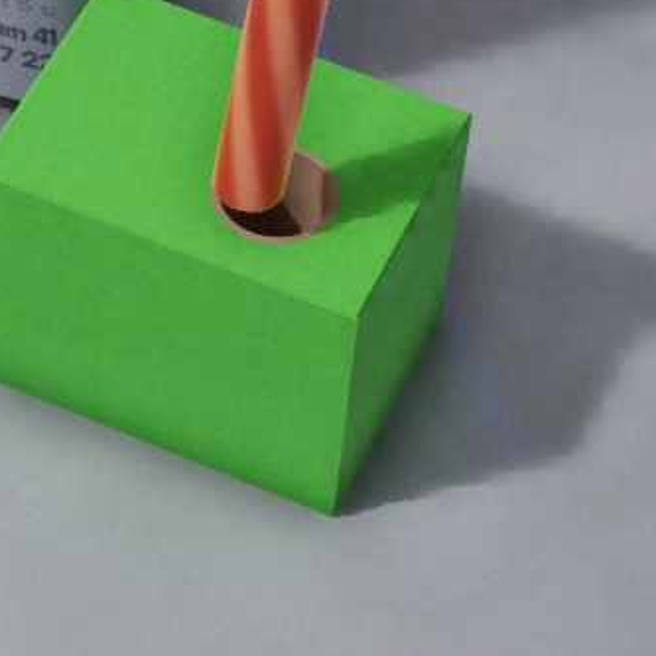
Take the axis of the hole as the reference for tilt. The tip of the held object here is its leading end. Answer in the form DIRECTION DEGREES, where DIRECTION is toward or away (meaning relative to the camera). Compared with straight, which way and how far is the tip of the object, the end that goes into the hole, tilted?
toward 8
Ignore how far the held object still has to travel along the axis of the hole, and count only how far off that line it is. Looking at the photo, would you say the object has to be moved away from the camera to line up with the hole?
Yes
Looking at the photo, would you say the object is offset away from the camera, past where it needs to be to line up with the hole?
No
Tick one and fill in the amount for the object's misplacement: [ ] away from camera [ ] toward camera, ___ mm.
Toward camera, 5 mm
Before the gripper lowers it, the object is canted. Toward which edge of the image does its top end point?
Right
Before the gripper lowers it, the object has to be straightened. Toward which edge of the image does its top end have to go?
Left
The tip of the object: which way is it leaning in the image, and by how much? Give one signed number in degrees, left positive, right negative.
6°
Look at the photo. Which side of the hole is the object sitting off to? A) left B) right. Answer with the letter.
A
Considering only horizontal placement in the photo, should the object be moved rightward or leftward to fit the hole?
It should be moved rightward.
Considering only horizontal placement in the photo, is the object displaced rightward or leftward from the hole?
It's displaced leftward.
